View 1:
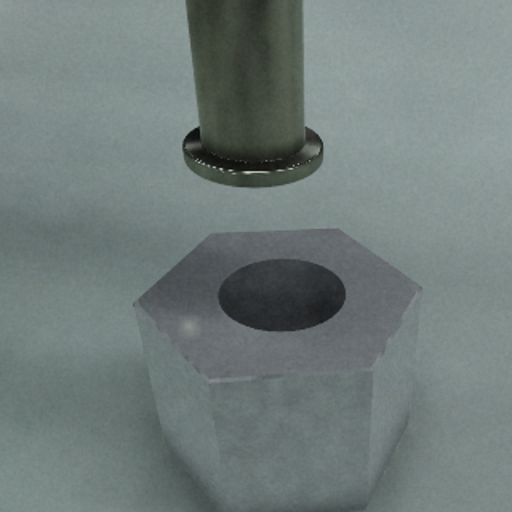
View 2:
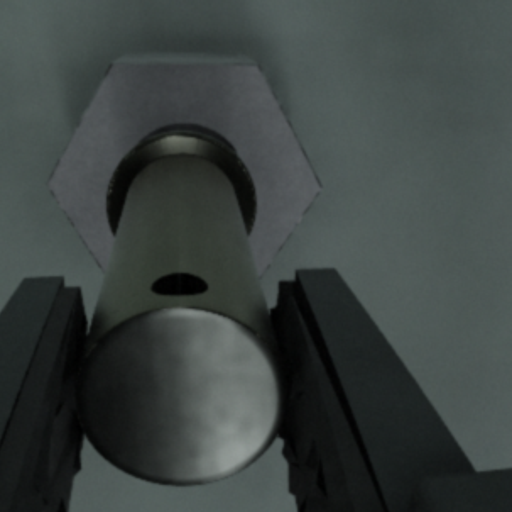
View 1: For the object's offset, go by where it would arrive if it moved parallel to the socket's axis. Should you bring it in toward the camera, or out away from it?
In toward the camera

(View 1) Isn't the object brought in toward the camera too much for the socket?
No

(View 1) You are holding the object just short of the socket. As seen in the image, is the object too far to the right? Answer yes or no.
No
